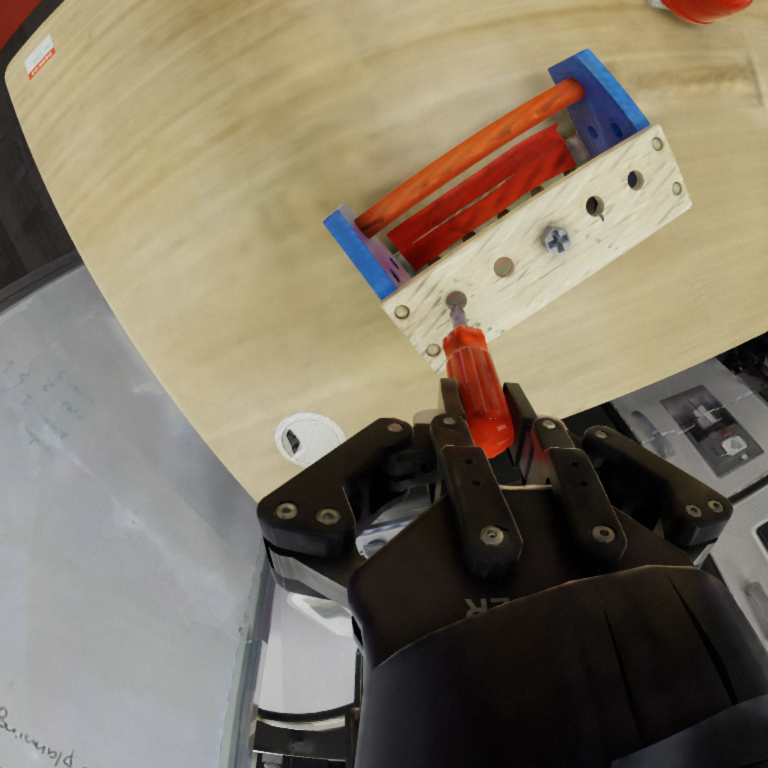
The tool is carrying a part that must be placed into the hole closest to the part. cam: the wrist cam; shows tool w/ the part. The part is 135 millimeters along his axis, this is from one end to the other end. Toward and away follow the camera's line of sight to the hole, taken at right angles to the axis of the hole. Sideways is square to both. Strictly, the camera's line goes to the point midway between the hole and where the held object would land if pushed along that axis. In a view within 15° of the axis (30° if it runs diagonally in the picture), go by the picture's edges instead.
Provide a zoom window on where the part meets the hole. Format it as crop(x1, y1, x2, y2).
crop(410, 260, 510, 360)
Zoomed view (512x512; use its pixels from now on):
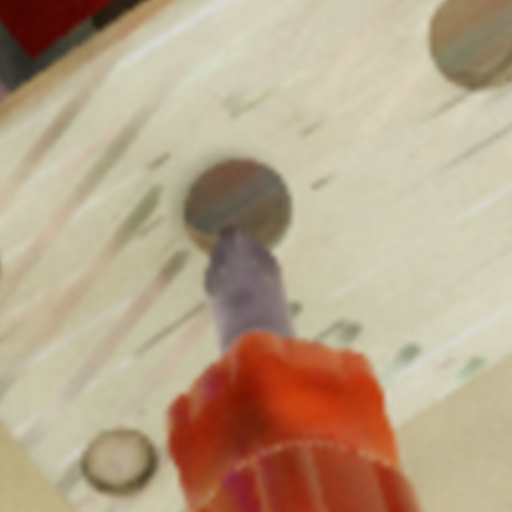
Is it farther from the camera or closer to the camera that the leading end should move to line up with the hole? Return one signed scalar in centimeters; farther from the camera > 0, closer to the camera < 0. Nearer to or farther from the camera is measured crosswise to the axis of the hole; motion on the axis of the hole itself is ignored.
-0.1
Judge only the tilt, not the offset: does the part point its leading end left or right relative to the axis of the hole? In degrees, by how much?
Right, 4°
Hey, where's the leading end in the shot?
(233, 242)
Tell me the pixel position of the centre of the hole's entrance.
(239, 211)
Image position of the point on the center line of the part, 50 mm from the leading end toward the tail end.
(274, 411)
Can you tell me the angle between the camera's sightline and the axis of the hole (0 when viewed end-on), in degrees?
22°
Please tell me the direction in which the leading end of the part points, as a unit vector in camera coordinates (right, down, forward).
[0.07, -0.55, 0.83]
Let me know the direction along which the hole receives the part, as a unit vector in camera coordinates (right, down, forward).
[0.00, -0.53, 0.85]
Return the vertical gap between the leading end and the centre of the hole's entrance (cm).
0.5 cm
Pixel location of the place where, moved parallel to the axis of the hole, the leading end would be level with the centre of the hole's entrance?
(227, 228)
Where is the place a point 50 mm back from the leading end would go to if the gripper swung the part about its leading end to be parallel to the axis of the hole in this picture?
(305, 403)
